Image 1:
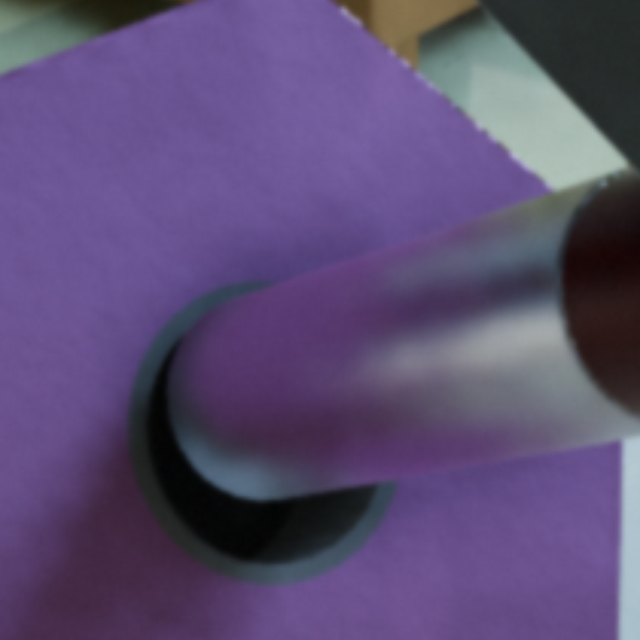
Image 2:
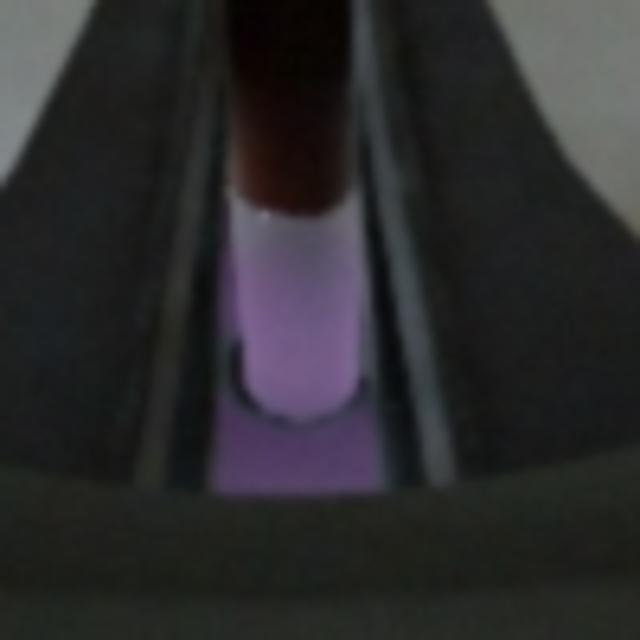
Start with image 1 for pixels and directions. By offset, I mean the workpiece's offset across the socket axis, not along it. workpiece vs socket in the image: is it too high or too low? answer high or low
high

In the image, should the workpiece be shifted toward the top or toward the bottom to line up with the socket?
Toward the bottom

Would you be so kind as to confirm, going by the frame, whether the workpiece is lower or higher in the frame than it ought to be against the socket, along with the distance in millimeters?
Higher, 2.0 mm
